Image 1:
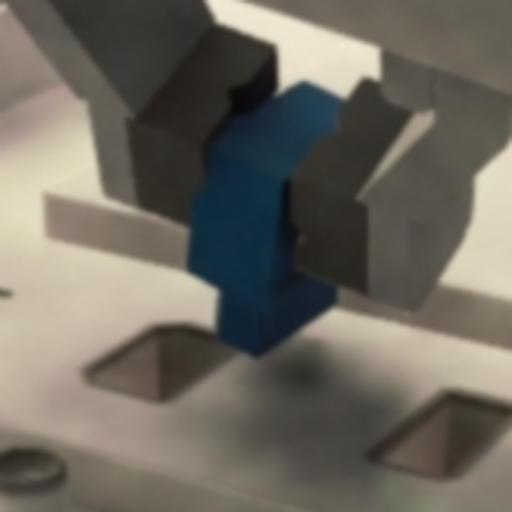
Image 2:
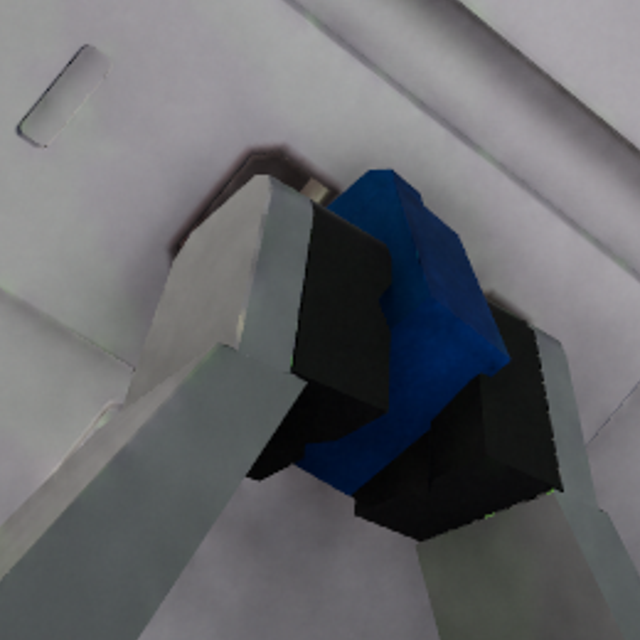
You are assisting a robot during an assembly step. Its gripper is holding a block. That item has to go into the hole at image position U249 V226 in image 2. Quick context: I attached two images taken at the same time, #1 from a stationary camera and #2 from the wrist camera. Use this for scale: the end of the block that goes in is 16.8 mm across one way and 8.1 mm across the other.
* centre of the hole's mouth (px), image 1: (164, 358)
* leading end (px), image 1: (271, 319)
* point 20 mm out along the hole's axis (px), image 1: (164, 198)
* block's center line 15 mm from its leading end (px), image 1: (284, 211)
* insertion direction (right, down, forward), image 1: [-0.05, 0.87, 0.49]
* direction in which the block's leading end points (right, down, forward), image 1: [-0.13, 0.77, 0.63]
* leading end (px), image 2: (353, 218)
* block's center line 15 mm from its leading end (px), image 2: (371, 308)
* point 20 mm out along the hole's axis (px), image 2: (236, 321)
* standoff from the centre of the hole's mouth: 4 mm
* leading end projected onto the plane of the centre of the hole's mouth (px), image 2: (350, 205)
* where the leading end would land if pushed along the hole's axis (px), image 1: (270, 346)
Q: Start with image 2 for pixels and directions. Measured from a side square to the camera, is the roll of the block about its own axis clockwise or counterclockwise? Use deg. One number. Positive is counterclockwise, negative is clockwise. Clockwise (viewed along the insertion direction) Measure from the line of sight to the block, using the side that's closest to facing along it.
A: 33.5
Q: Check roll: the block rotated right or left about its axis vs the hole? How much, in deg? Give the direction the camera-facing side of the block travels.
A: 6.9 degrees right
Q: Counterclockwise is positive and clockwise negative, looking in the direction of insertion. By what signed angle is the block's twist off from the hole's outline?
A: -6.9°
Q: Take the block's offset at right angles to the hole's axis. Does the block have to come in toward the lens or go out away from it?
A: out
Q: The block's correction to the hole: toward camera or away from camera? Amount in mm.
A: Away from camera, 2 mm.
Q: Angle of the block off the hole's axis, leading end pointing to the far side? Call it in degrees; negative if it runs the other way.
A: -11.0
